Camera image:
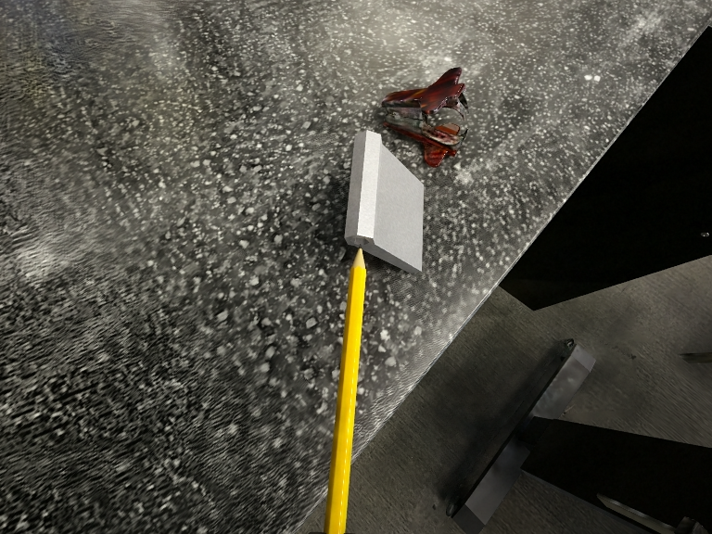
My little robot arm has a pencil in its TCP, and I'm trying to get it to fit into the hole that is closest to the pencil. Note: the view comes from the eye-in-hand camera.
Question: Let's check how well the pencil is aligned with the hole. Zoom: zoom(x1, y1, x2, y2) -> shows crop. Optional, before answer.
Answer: zoom(310, 220, 410, 320)
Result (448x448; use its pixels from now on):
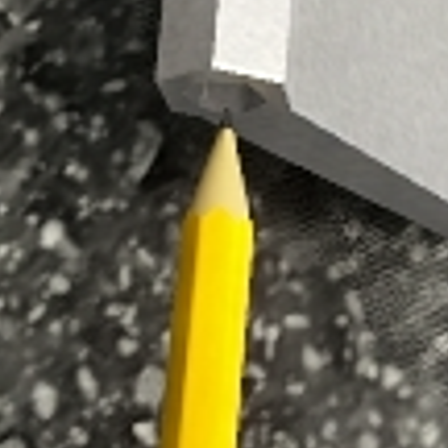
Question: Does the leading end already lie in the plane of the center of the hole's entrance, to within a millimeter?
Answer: Yes
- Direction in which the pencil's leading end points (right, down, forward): [0.09, -0.92, 0.39]
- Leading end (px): [228, 107]
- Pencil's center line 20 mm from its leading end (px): [212, 280]
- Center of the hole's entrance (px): [225, 97]
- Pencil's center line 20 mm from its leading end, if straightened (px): [212, 285]
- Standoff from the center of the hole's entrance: 0 mm
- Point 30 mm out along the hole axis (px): [200, 371]
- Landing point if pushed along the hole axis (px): [228, 103]
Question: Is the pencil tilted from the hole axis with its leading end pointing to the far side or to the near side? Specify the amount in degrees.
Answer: Far side, 5°
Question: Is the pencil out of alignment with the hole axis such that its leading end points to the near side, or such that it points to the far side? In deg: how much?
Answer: Far side, 5°
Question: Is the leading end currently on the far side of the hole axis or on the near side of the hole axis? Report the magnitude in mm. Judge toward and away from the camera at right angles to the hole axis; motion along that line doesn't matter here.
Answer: Far side, 2 mm
